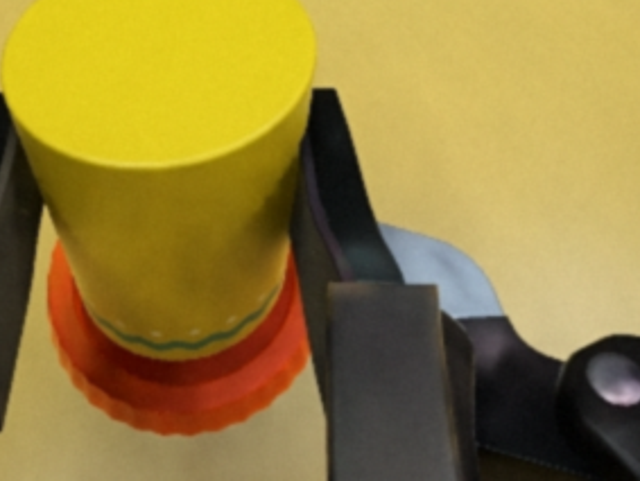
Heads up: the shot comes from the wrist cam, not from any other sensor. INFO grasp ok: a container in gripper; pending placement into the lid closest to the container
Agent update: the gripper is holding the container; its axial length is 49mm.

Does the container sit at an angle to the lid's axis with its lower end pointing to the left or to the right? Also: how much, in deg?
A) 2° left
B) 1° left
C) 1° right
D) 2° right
A
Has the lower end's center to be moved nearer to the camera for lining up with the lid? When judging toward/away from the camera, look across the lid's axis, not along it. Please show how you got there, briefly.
Lower end at (182, 260), lid at (185, 264)
Gap along the axis ≈ 6.9 mm
Pushed straight in, it lands at (185, 279)
Its miss has a component of 14.2 px nearer to the camera
Scale that way ≈ 5.52 px/mm
Offset = 14.2 / 5.52 = 2.6 mm
So: No
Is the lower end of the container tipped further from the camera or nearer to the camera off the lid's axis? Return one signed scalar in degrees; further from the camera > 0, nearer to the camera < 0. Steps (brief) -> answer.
Lower end at (182, 260)
30 mm back along its center line: (169, 138)
If it were straight, that would be at (167, 160)
The difference has a component of 22.1 px further from the camera
At about 5.89 px/mm, that's 22.1 / 5.89 = 3.8 mm
Its back end leans asin(3.8 / 30) = 7° that way, so its lower end points nearer to the camera
So: -7
